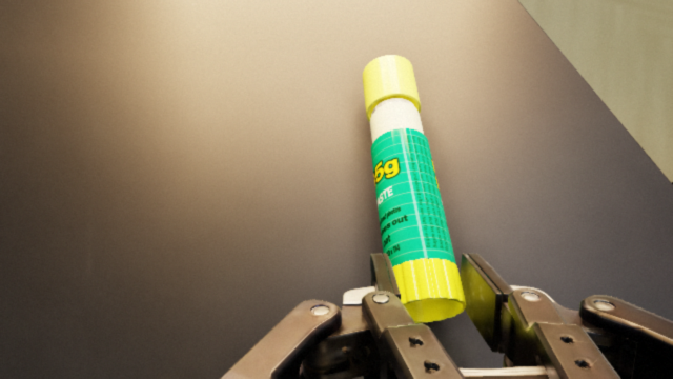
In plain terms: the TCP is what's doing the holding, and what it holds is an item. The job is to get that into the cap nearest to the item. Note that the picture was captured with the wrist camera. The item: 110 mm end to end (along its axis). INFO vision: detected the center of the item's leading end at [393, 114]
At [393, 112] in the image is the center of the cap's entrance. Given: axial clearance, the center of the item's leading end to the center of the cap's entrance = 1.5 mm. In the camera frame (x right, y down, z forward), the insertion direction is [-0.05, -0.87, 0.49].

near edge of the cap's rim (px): [390, 95]
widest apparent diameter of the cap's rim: 51 px
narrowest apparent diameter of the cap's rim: 32 px
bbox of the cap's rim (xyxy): [368, 95, 418, 127]
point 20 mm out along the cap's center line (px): [398, 141]
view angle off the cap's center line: 51°
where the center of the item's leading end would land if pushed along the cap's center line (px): [393, 112]
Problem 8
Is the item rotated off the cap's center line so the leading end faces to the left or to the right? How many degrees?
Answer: left, 1°
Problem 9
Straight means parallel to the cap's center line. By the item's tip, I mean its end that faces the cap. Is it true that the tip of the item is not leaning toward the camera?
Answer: Yes
